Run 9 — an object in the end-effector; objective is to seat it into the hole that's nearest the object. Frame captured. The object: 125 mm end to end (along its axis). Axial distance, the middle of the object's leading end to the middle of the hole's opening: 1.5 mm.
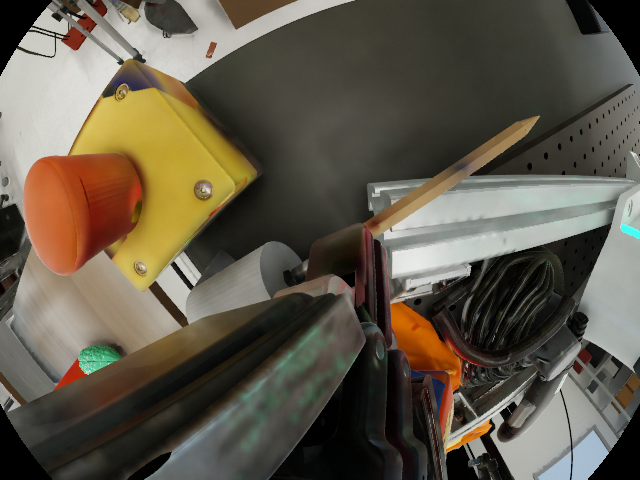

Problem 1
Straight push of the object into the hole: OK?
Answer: No. Swing the object's tail end 6 deg down in the image and 8 deg toward the camera, pivoting on its leading end. Shift the object 2 mm toward the camera. Then push it straight in.
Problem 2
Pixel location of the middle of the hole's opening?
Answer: (289, 279)
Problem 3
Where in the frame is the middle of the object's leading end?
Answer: (295, 277)
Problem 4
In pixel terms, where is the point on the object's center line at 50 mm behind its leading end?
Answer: (408, 205)
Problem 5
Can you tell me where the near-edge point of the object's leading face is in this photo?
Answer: (292, 278)
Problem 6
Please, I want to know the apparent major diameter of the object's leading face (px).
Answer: 18 px
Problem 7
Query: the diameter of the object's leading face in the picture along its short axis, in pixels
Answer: 7 px
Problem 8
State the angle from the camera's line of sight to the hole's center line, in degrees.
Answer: 58 deg
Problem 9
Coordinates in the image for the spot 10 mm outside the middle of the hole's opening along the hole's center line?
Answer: (310, 269)
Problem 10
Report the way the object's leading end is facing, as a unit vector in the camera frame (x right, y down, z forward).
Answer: [-0.81, 0.53, 0.23]
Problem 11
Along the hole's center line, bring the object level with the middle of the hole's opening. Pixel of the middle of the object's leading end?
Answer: (292, 278)
